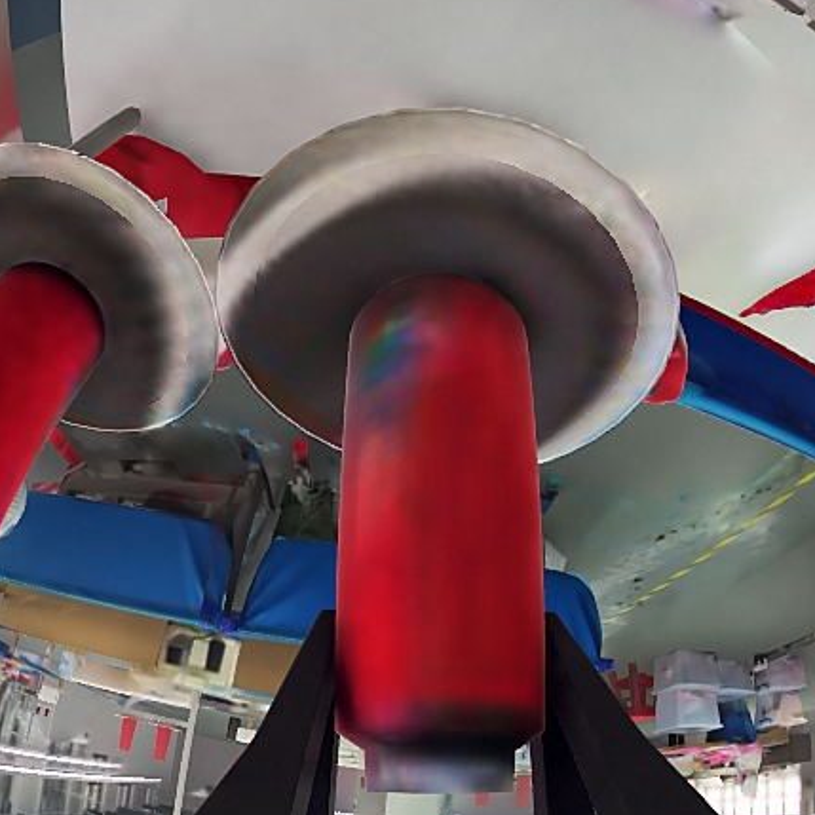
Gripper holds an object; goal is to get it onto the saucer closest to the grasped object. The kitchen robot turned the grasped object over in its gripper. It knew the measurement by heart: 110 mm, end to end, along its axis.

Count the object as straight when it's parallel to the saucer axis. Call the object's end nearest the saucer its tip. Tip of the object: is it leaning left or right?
Left.
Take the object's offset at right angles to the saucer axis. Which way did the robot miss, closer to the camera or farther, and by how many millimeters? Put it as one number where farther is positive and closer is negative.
-2.7 mm
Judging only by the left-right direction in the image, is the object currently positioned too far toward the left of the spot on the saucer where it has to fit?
Yes
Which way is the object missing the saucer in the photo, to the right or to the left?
It's missing it to the left.
